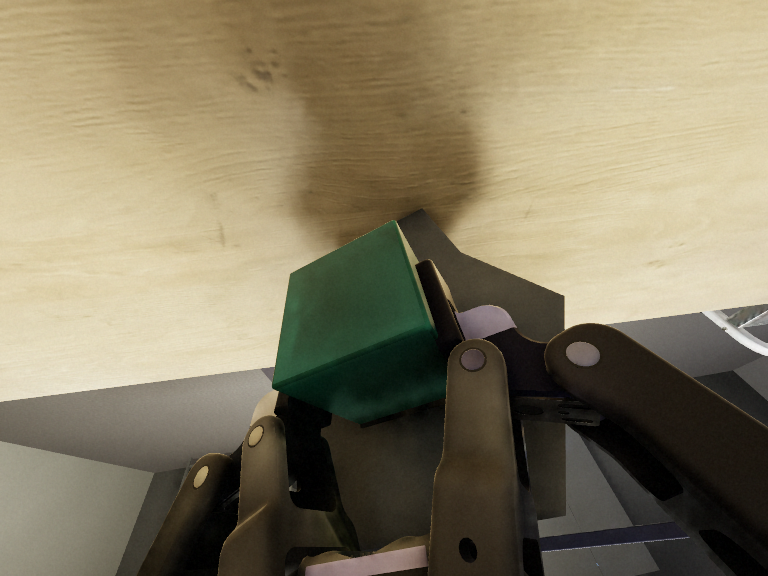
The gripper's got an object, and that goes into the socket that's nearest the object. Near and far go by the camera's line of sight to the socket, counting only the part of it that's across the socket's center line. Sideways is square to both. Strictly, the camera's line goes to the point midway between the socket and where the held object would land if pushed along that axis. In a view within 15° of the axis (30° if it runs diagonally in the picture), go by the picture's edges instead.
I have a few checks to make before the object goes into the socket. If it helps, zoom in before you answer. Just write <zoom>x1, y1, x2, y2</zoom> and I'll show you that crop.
<zoom>300, 250, 570, 520</zoom>
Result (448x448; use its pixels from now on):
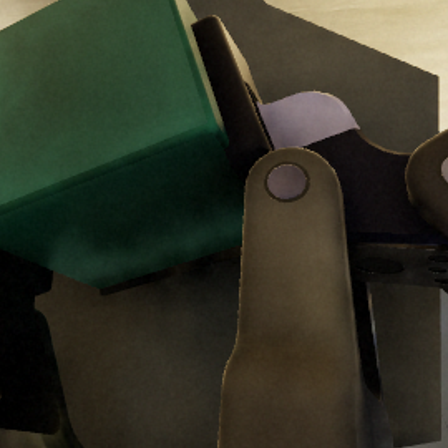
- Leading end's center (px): [168, 170]
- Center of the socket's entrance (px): [172, 173]
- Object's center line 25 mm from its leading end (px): [126, 129]
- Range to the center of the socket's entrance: 13.3 cm
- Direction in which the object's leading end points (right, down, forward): [0.45, 0.57, 0.69]
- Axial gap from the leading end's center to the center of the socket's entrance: 9 mm
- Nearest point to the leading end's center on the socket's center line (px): [159, 161]
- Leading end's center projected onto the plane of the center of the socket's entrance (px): [180, 183]
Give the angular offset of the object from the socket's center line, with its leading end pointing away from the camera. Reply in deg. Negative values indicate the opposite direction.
0
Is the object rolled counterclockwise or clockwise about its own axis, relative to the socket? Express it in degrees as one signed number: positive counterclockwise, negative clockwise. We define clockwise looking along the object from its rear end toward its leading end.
1
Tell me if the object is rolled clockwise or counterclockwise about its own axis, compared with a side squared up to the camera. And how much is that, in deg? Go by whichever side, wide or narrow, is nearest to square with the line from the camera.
Clockwise, 29 degrees
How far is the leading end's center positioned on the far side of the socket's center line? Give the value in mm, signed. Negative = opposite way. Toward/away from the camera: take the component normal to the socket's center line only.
-4
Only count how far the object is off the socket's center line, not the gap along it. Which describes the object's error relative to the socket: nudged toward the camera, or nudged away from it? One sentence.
It's nudged toward the camera.
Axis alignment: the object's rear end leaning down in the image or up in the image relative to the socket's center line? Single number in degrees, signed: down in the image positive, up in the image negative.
0
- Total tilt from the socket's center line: 1 degree
